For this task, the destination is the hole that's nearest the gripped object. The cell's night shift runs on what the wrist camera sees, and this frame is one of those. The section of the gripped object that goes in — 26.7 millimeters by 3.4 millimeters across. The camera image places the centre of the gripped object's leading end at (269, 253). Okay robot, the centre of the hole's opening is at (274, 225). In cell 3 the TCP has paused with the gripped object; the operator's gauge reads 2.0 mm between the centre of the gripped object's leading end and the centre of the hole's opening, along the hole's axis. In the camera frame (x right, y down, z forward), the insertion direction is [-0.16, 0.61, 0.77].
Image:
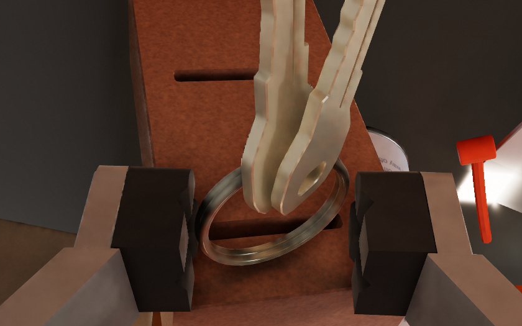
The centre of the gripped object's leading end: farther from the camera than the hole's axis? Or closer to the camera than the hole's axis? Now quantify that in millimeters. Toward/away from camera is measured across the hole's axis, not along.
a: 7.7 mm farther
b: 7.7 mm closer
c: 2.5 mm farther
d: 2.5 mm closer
b
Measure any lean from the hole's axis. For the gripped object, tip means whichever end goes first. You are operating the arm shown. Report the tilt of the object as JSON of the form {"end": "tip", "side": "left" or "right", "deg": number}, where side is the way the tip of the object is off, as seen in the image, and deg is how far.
{"end": "tip", "side": "right", "deg": 5.6}
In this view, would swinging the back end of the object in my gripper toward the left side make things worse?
Yes
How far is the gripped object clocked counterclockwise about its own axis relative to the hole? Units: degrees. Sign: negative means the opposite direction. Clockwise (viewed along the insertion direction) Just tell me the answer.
11.8
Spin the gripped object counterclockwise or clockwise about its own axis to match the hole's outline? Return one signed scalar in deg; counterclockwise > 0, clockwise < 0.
-11.8
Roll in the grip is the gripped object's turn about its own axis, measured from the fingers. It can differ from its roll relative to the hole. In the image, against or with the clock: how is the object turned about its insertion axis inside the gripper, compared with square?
against the clock
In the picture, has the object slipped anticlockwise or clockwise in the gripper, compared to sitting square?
anticlockwise
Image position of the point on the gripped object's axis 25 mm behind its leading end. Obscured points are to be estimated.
(278, 160)
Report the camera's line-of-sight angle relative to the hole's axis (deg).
36.7
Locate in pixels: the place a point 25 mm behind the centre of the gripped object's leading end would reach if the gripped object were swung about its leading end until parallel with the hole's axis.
(295, 162)
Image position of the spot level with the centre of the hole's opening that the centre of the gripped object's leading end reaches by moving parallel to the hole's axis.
(267, 259)
